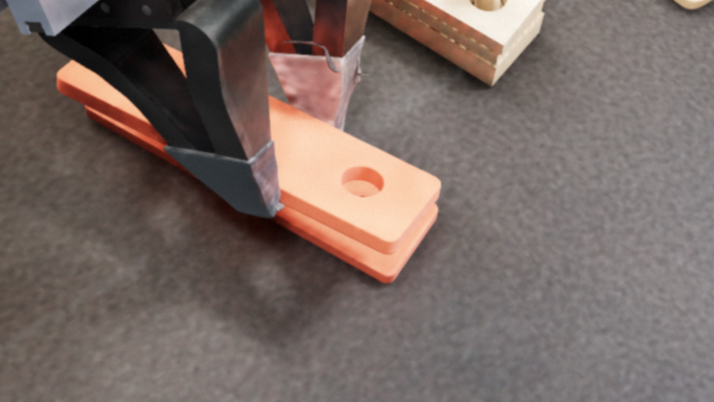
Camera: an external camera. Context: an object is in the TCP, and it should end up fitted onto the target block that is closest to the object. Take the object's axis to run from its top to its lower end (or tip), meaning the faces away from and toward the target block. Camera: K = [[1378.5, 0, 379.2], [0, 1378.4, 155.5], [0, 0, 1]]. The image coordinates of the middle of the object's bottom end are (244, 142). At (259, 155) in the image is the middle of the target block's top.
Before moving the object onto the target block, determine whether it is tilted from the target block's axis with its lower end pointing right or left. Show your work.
Lower end at (244, 142)
10 mm back along its center line: (247, 115)
If it were straight, that would be at (244, 121)
The difference has a component of 2.5 px right
At about 3.68 px/mm, that's 2.5 / 3.68 = 0.7 mm
Its top leans asin(0.7 / 10) = 4° that way, so its lower end points left
Final answer: Left
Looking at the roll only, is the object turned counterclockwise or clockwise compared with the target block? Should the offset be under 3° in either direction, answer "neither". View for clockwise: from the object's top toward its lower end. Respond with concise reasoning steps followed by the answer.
Across its lower end, its midline runs from (87, 62) to (415, 228)
Matched to the target block, that would run from (86, 63) to (415, 227)
So it's rolled about 0°
Final answer: neither
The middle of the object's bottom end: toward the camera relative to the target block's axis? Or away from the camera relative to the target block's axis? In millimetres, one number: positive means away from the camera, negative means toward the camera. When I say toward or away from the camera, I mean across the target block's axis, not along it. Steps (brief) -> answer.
Lower end at (244, 142), target block at (259, 155)
Gap along the axis ≈ 27.0 mm
Pushed straight on, it lands at (245, 193)
Its miss has a component of 37.8 px toward the camera
Scale that way ≈ 2.84 px/mm
Offset = 37.8 / 2.84 = 13.3 mm
Final answer: -13.3
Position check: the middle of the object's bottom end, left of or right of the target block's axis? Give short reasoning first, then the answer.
Lower end at (244, 142), target block at (259, 155)
Gap along the axis ≈ 27.0 mm
Pushed straight on, it lands at (245, 193)
Its miss has a component of 14.0 px left
Scale that way ≈ 3.37 px/mm
Offset = 14.0 / 3.37 = 4.2 mm
Final answer: Left
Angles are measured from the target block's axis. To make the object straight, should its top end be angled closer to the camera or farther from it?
It should be angled closer to the camera.
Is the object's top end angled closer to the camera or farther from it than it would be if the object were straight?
It's angled farther from the camera.
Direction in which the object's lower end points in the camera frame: [-0.13, 0.72, 0.69]
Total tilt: 13°
